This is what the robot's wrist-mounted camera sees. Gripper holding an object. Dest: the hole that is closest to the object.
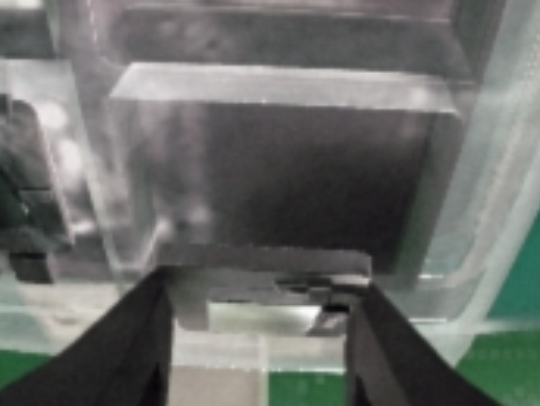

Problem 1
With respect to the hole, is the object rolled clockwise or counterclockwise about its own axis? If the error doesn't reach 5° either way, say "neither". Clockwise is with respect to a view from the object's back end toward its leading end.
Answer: neither
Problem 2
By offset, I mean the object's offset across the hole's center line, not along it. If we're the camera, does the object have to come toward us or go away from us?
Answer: toward us
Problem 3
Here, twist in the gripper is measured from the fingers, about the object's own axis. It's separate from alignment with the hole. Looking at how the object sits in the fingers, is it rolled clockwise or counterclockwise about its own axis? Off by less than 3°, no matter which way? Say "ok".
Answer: ok
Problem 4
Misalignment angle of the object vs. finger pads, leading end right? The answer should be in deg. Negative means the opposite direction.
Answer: 0
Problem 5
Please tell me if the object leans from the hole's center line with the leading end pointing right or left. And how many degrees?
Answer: right, 1°
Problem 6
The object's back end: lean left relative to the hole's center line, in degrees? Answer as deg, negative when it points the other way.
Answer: 1
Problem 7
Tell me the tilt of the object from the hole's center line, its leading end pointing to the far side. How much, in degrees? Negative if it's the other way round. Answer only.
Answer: -14
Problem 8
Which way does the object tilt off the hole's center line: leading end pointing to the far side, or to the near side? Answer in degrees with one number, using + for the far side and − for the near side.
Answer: -14
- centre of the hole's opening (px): (280, 251)
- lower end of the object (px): (262, 287)
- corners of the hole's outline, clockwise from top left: (110, 99), (467, 115), (390, 345), (157, 336)
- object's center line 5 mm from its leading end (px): (261, 318)
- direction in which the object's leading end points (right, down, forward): [0.03, -0.88, 0.48]
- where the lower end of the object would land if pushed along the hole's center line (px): (263, 256)
